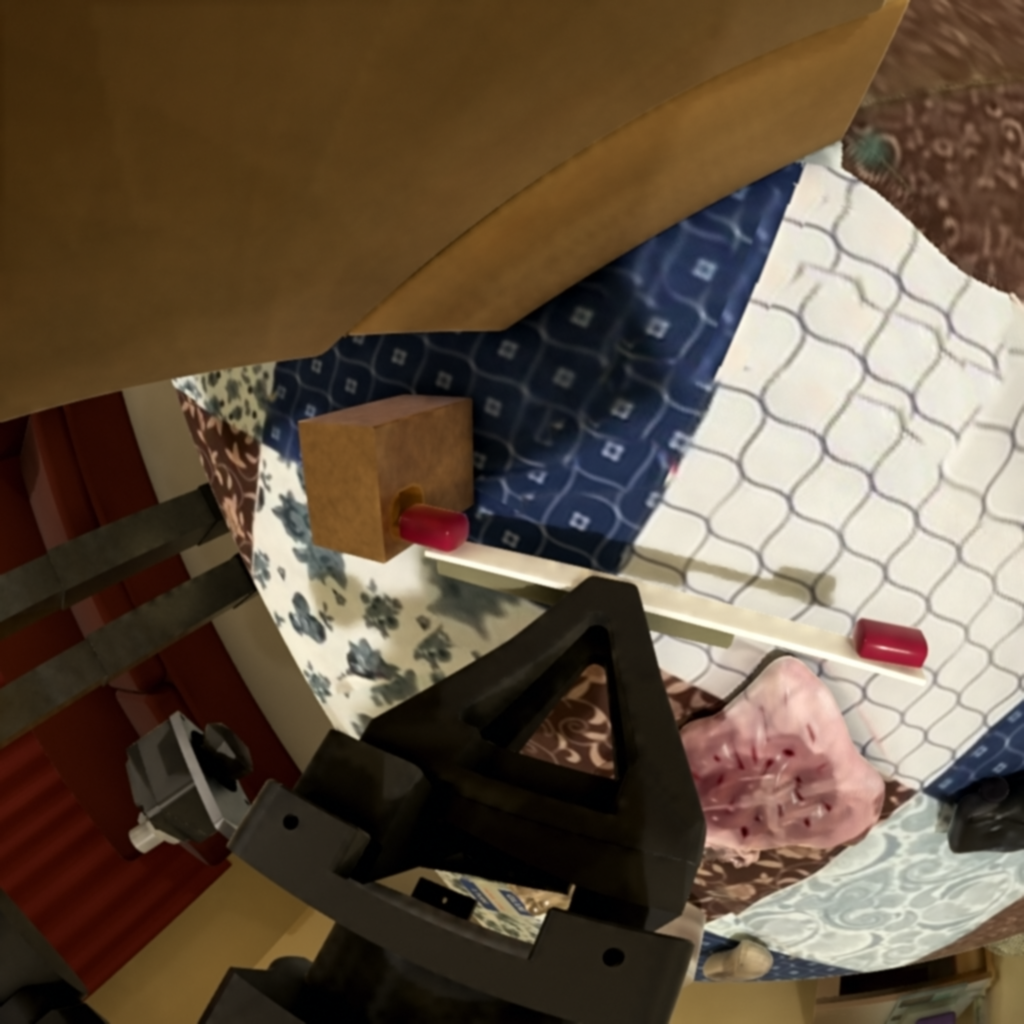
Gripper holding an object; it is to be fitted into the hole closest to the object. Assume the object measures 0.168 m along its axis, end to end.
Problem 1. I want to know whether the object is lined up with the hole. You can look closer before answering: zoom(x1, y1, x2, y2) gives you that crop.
zoom(330, 420, 570, 660)
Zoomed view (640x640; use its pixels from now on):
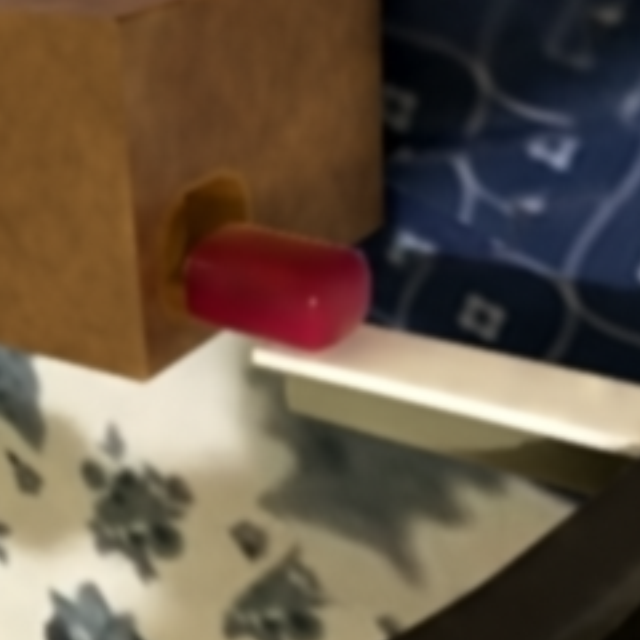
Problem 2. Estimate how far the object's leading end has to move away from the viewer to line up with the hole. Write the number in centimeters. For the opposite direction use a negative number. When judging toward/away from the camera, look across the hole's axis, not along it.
0.46
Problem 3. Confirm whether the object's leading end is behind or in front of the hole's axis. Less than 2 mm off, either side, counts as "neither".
in front
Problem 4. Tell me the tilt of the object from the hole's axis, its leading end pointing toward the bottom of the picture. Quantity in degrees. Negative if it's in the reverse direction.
-3
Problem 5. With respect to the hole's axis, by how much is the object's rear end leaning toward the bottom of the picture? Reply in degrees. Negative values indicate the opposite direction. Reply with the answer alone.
3
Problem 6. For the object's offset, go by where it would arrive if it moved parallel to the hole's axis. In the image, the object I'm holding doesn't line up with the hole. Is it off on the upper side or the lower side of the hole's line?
lower
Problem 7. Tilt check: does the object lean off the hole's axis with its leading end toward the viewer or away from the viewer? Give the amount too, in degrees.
toward, 1°
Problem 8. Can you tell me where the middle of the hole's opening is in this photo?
(206, 246)
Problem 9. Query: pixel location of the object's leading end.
(208, 269)
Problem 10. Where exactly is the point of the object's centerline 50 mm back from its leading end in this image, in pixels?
(584, 366)
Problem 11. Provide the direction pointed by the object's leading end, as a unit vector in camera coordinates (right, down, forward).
[-0.91, -0.21, 0.36]
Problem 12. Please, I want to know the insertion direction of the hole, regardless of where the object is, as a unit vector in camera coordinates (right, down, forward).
[-0.91, -0.15, 0.37]
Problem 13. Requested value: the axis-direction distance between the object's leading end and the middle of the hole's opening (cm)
0.41 cm
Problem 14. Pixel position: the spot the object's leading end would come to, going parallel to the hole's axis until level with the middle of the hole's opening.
(182, 263)
